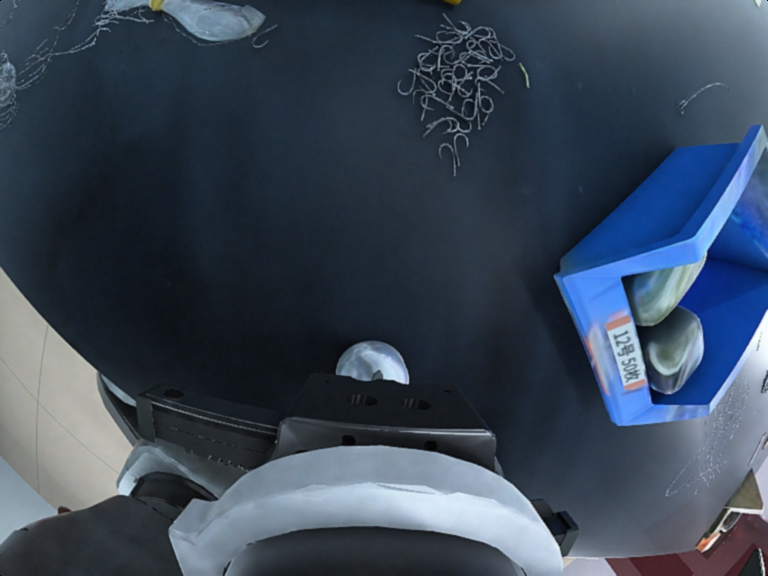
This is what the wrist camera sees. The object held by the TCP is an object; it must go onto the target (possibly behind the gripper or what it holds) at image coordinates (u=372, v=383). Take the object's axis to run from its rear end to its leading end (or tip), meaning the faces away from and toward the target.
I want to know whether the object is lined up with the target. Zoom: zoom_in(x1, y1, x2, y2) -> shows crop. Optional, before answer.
zoom_in(270, 330, 400, 460)
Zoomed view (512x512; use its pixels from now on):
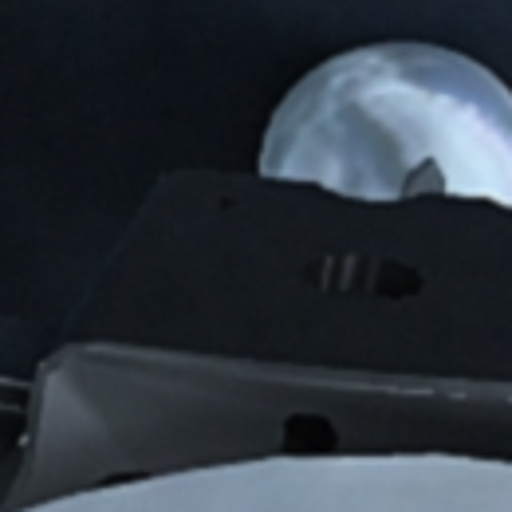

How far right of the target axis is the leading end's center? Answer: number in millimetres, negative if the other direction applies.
0.6

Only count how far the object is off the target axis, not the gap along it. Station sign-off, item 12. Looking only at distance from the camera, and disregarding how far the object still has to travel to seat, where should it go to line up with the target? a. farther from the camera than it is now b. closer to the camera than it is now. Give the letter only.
a

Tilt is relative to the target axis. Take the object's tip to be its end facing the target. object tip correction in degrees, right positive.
-7.0

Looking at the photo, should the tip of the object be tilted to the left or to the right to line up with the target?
To the left.

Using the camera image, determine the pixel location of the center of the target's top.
[405, 211]

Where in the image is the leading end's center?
[412, 223]

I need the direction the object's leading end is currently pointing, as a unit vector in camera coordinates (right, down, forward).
[0.01, -0.21, 0.98]

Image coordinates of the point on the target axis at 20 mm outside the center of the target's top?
[421, 296]

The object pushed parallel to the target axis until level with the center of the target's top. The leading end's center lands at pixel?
[407, 193]
